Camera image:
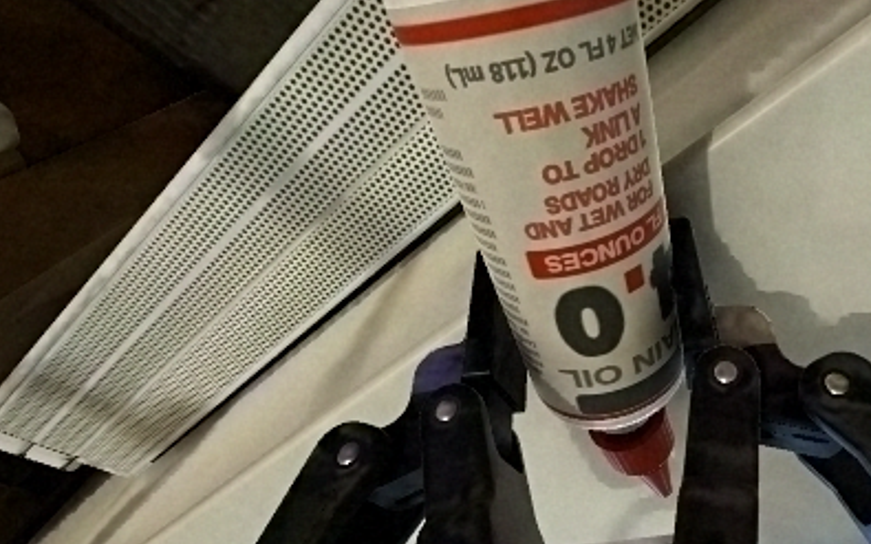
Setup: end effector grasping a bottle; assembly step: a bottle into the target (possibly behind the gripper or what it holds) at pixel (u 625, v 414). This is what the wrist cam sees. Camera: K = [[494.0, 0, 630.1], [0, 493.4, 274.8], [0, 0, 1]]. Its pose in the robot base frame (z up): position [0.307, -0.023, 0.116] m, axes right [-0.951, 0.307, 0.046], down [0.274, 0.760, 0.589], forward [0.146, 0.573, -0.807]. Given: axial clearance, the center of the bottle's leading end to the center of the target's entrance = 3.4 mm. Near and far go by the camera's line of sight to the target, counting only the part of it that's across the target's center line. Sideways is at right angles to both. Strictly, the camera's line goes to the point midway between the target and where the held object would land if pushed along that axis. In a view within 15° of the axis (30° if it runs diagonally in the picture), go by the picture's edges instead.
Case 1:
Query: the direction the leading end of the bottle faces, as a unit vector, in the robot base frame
[0.15, 0.99, 0.04]
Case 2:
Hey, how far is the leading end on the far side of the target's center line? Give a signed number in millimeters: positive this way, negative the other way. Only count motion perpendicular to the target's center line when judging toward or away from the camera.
0
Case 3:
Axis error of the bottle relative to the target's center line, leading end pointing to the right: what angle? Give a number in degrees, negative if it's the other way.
-9
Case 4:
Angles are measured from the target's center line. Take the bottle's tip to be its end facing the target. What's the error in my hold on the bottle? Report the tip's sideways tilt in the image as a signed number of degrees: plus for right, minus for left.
-9°
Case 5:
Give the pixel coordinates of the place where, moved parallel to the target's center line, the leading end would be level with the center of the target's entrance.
[624, 414]
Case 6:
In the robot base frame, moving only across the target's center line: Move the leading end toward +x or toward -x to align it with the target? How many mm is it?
0 mm
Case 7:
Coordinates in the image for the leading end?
[621, 407]
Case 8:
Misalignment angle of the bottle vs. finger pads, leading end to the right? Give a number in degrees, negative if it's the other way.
0
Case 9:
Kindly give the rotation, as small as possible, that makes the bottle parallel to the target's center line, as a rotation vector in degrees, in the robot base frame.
[-2, 0, 9]
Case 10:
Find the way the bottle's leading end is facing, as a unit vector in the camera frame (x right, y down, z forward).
[0.16, 0.81, 0.56]
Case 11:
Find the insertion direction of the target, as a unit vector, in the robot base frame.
[0.00, 1.00, 0.00]
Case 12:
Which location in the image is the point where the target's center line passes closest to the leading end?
[622, 407]
